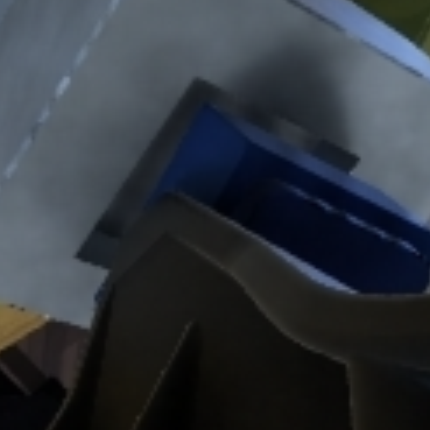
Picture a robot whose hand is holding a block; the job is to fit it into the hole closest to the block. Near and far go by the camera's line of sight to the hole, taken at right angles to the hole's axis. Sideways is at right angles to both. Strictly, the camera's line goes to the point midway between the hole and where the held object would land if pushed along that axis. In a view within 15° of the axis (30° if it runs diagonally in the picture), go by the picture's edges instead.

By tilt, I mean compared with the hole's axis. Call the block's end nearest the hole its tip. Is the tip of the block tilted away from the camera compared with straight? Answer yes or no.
yes
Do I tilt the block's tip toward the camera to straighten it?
Yes.
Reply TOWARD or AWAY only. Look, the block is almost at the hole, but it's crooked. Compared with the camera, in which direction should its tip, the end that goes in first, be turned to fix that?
TOWARD
